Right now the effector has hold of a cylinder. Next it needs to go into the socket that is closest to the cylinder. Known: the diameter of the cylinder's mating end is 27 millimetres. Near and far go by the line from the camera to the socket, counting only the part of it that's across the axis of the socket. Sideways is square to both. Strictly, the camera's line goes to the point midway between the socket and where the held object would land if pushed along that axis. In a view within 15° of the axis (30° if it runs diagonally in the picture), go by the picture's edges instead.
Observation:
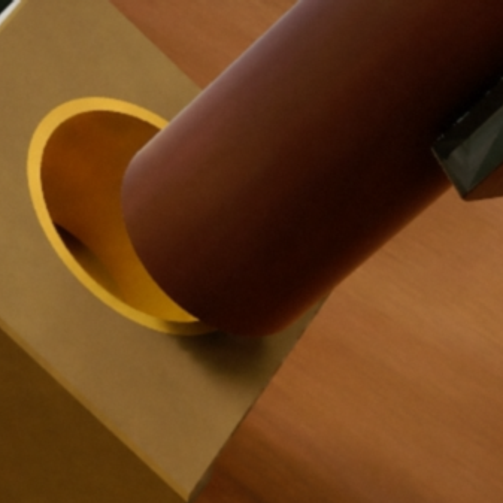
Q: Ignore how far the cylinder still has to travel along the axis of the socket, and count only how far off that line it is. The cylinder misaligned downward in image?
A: Yes
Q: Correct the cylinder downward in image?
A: No
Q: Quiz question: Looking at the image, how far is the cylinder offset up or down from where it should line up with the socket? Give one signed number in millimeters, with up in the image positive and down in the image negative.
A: -7.6 mm
